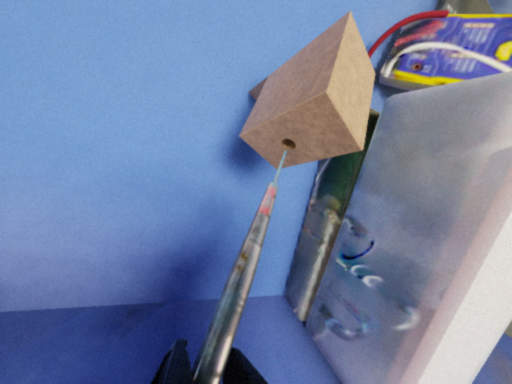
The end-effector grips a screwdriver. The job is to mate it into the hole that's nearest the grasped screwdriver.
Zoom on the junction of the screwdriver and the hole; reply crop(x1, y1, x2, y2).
crop(240, 120, 340, 220)
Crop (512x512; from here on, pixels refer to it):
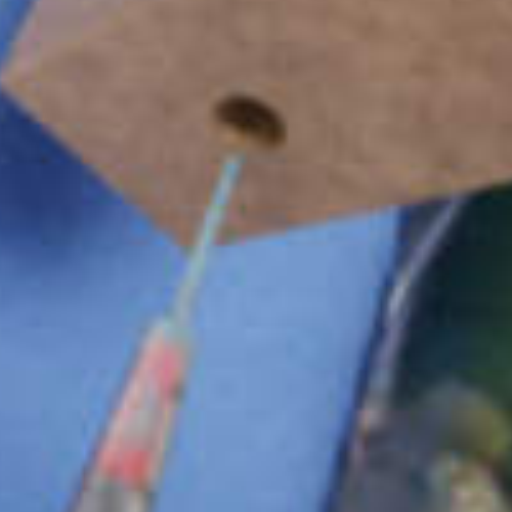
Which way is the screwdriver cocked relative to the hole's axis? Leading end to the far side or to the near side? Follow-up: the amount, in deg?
1 degree to the far side
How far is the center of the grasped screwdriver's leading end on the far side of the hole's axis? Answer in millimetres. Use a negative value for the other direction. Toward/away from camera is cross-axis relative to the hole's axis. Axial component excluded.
2.8
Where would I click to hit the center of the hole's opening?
(249, 123)
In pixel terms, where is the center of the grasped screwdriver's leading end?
(235, 160)
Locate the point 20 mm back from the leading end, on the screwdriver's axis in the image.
(170, 341)
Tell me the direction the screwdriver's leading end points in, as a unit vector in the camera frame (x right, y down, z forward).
[0.34, -0.86, 0.37]
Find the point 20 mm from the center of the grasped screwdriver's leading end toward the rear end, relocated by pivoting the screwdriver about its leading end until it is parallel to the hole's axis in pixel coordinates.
(170, 343)
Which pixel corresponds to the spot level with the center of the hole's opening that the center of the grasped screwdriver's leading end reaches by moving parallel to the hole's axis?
(241, 141)
